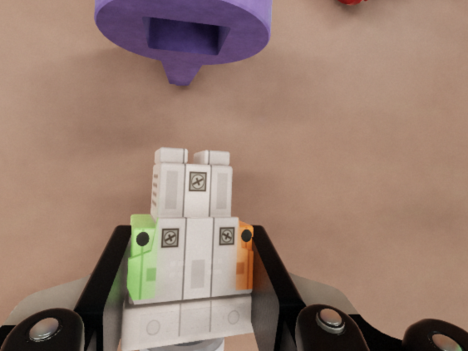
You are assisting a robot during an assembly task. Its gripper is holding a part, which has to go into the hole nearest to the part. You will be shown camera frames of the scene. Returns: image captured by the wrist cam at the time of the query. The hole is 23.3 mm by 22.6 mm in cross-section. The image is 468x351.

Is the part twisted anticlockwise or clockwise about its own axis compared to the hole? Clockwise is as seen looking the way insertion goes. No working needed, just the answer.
clockwise
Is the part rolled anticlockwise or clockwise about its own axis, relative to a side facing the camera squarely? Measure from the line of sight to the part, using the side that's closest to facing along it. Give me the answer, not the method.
clockwise
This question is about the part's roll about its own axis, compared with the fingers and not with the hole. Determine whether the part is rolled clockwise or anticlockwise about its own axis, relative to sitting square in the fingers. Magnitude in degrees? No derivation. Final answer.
clockwise, 11°
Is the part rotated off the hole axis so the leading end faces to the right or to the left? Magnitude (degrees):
0°
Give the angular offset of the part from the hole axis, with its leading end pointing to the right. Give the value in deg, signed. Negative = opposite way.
0
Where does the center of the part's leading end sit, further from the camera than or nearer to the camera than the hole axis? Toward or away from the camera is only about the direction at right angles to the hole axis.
further
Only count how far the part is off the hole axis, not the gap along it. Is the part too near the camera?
No
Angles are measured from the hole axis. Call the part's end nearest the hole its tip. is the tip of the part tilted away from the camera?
yes
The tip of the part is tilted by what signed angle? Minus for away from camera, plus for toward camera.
-4°
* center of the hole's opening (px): (185, 38)
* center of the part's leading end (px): (191, 150)
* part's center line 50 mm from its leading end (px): (183, 306)
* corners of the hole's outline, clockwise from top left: (141, 15), (231, 27), (217, 55), (148, 48)
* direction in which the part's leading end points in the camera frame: [0.04, -1.00, 0.08]
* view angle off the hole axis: 68°
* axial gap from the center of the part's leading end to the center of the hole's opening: 33 mm
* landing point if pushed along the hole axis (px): (196, 51)
